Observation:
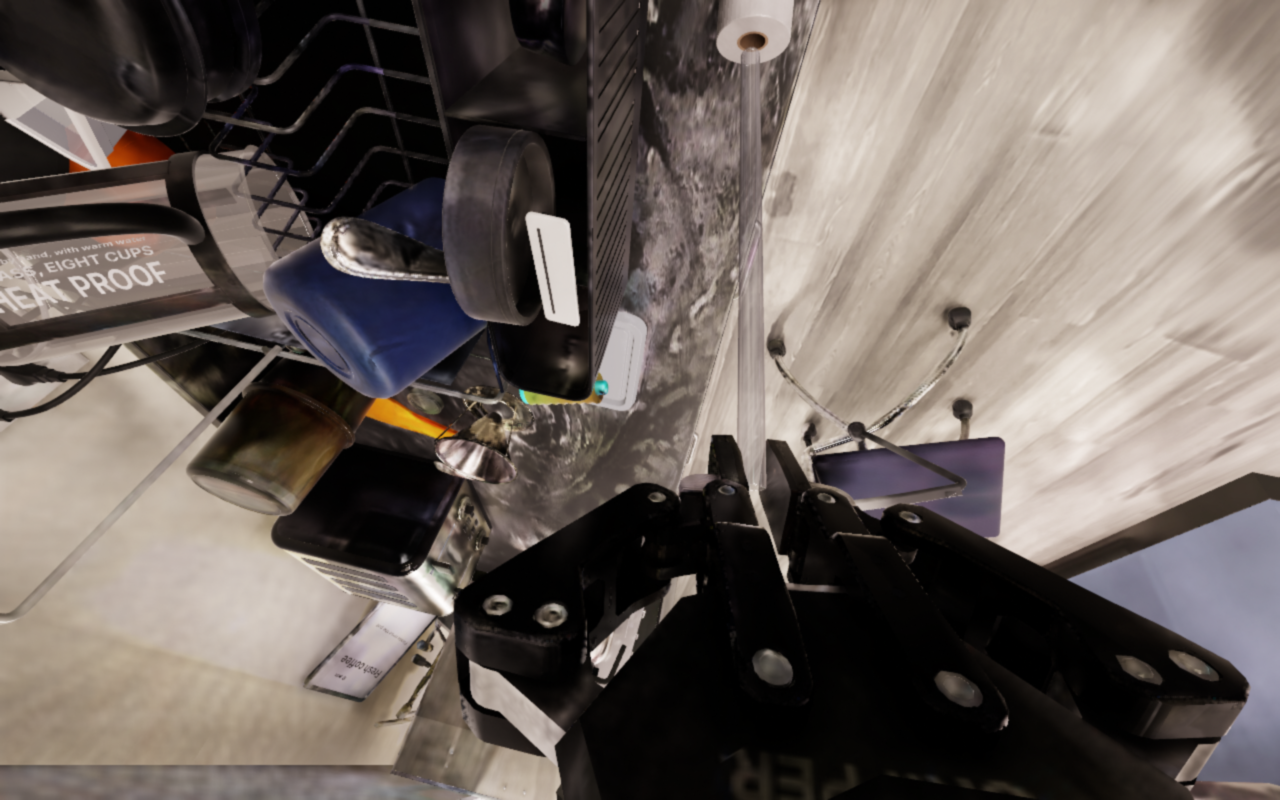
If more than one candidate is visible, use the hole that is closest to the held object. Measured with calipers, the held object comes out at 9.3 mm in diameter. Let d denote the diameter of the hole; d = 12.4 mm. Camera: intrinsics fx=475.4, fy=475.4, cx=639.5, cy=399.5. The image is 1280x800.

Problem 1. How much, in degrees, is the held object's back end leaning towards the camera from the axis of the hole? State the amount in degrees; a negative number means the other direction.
27
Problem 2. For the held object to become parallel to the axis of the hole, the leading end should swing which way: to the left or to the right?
Right
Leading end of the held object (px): (750,56)
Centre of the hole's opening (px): (752,42)
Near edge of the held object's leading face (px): (750,46)
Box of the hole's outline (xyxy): [739, 33, 765, 50]
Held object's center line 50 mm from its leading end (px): (750,126)
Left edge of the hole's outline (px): (739,42)
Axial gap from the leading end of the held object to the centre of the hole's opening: 7.2 mm
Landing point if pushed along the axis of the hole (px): (751,41)
